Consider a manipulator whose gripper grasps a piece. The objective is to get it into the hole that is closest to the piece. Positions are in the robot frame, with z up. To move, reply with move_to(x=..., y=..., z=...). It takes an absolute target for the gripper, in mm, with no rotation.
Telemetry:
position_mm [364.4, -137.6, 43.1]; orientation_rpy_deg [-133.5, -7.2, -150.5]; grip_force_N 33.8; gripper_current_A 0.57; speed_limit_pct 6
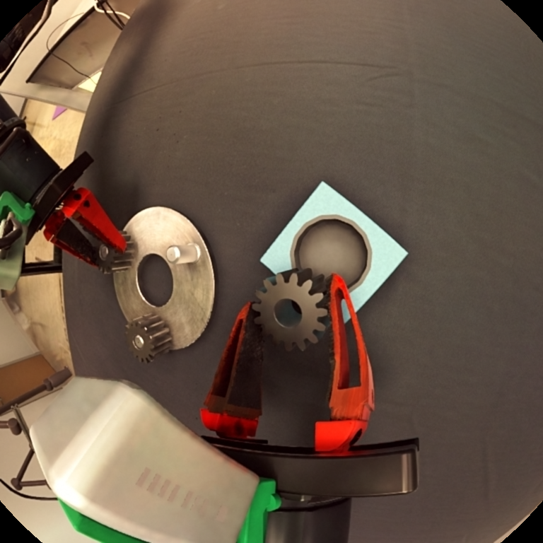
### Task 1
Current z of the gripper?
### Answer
43.1 mm
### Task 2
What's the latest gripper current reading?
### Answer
0.57 A
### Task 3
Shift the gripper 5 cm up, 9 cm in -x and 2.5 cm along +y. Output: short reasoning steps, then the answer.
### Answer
Now at [364.4, -137.6, 43.1]
Move by [-90.0, 25.0, 50.0]
x: 364.4 - 90.0 = 274.4
y: -137.6 + 25.0 = -112.6
z: 43.1 + 50.0 = 93.1
Answer: move_to(x=274.4, y=-112.6, z=93.1)
